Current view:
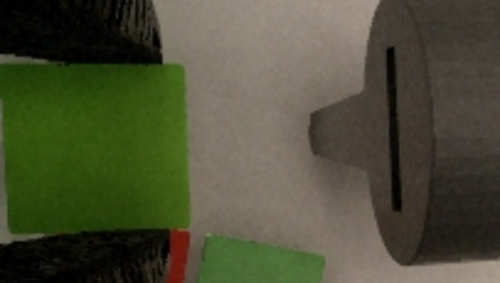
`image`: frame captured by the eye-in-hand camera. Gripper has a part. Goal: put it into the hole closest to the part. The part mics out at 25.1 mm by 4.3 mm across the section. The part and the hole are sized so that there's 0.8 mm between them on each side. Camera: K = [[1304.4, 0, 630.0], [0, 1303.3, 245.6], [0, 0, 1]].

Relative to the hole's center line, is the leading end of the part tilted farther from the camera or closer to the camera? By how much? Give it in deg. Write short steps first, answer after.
If it were straight, the part would be seen about 85° from end-on
It's seen about 91° from end-on
Its rear end leans 91 - 85 = 6° farther from the camera, so its leading end points closer to the camera
Answer: 6° closer
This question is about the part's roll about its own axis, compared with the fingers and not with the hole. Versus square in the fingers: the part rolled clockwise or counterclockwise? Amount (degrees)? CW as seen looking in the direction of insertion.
1° clockwise
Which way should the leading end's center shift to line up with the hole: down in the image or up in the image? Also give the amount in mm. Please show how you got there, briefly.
Leading end at [187, 146], hole at [393, 130]
Gap along the axis ≈ 32.4 mm
Pushed straight in, it lands at [396, 140]
Its miss has a component of 10.6 px down in the image
Scale that way ≈ 6.14 px/mm
Offset = 10.6 / 6.14 = 1.7 mm
Answer: 1.7 mm up
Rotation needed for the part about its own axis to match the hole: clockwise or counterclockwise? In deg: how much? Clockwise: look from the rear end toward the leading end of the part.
1° counterclockwise
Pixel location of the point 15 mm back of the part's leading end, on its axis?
[81, 148]
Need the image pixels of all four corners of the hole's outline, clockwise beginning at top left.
[385, 49], [394, 46], [401, 212], [392, 210]
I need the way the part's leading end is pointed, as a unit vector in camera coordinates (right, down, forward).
[0.95, -0.04, 0.29]
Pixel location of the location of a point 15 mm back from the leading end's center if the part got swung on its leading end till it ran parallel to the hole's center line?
[81, 149]
